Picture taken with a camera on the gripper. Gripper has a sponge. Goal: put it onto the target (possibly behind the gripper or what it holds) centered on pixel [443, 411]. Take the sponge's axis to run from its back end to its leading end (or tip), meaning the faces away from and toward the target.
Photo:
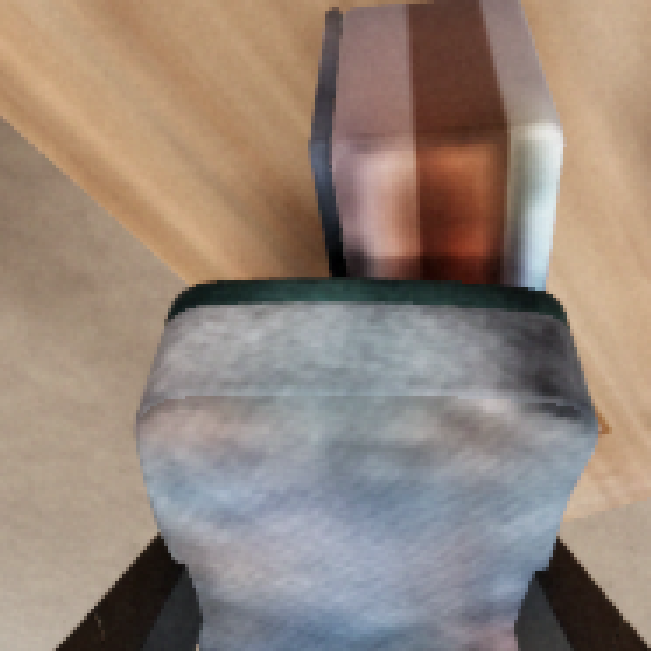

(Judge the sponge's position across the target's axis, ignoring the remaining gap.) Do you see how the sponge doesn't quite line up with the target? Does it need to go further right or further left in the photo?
It needs to go further right.
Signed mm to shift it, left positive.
-17.9 mm
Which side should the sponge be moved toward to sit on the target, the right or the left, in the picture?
right
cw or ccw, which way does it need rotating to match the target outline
ccw
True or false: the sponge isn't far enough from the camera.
False
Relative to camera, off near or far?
Far
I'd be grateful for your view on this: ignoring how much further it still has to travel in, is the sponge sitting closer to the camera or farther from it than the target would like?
farther
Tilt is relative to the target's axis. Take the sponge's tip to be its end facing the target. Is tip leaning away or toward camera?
away
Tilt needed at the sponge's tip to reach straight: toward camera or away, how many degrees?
Toward, 3°
